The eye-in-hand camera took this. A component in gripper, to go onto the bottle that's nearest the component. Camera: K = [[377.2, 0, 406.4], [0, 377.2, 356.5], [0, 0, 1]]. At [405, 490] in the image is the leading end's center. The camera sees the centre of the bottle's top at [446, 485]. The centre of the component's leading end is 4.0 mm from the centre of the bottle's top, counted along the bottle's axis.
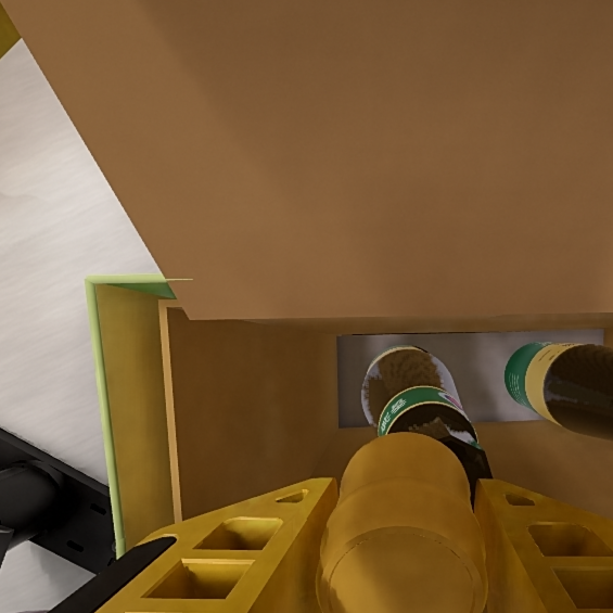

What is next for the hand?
Swing the component's rear end 7° right and 8° closer to the camera, pivoting on its leading end. Shift the component 11 mm right and 4 mm farther from the camera. Then slide it straight on.
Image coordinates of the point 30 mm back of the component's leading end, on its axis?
[401, 580]
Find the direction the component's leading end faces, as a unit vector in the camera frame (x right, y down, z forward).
[0.02, -0.23, 0.97]
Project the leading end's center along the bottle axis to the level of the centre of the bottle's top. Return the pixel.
[404, 484]
